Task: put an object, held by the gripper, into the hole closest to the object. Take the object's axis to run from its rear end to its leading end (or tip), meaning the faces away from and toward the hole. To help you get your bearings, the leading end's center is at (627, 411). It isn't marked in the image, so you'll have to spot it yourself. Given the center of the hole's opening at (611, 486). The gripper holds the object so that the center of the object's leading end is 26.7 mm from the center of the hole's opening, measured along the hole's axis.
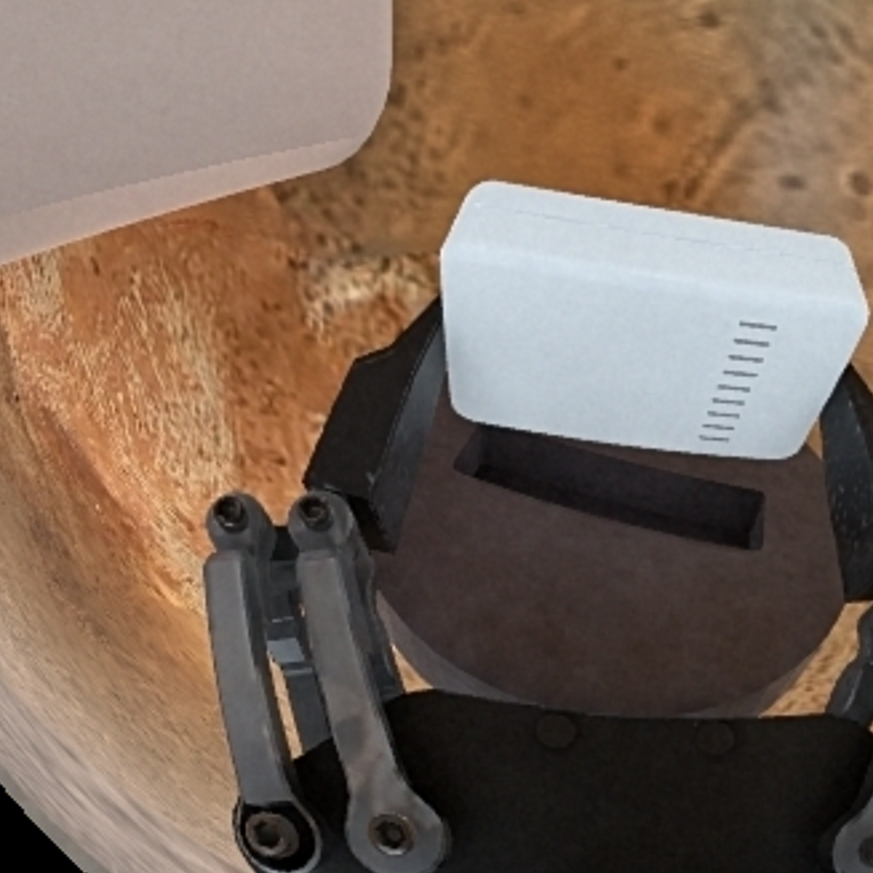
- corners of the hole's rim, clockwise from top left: (482, 418), (765, 491), (763, 553), (448, 469)
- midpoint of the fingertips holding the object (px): (645, 301)
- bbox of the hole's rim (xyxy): [448, 418, 765, 553]
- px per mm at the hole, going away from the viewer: 2.6
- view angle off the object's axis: 37.7°
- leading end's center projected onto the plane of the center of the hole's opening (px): (612, 488)
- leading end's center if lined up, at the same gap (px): (626, 409)
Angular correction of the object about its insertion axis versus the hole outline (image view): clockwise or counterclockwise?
clockwise
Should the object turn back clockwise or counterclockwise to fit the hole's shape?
clockwise
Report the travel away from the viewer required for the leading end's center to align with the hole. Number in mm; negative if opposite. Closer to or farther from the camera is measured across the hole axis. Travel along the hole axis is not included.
0.6
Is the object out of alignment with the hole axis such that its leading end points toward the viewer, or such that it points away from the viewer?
away
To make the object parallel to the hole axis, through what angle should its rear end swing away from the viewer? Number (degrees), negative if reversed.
14.7
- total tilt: 14.7°
